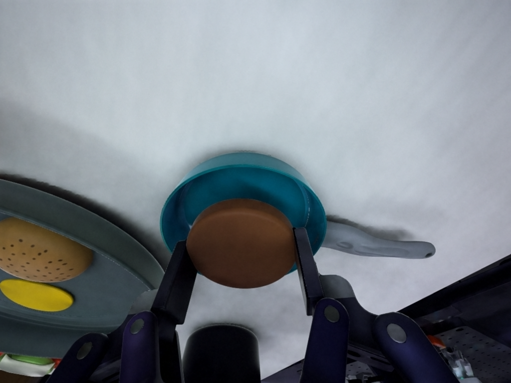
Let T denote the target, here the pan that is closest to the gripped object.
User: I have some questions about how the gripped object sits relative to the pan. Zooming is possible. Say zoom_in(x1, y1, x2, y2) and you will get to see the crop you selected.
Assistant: zoom_in(120, 83, 420, 383)
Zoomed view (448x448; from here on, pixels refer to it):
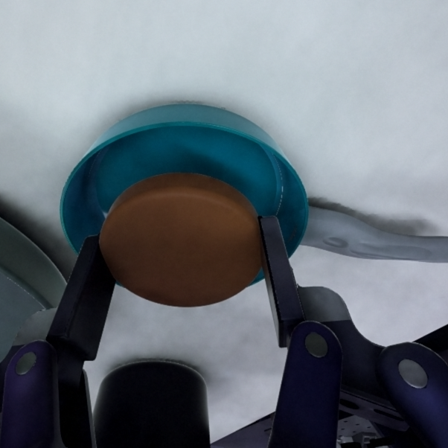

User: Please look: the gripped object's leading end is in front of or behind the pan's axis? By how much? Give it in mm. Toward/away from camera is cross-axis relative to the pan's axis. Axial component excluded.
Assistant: In front, 8.0 mm

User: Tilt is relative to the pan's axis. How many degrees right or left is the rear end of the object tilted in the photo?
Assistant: 2° left.

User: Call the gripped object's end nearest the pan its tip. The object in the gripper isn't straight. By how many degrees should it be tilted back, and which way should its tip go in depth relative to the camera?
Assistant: 3°, tip toward the camera

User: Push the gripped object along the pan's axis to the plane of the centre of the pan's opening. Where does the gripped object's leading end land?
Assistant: (184, 219)

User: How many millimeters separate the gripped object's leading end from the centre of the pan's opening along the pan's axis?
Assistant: 8.5 mm

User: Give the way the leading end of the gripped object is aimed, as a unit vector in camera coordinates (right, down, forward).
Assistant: [0.00, -0.50, 0.87]

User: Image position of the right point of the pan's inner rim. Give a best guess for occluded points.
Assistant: (301, 234)

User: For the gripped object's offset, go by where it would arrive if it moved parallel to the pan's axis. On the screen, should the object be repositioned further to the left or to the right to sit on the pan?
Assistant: It should be repositioned further to the right.

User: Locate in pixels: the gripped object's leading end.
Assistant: (184, 234)

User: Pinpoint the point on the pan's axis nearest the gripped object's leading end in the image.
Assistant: (185, 246)

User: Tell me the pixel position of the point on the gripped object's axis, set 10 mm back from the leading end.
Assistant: (182, 252)

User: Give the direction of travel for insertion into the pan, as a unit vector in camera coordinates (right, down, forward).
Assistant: [-0.02, -0.55, 0.83]

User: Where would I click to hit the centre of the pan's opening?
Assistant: (186, 232)
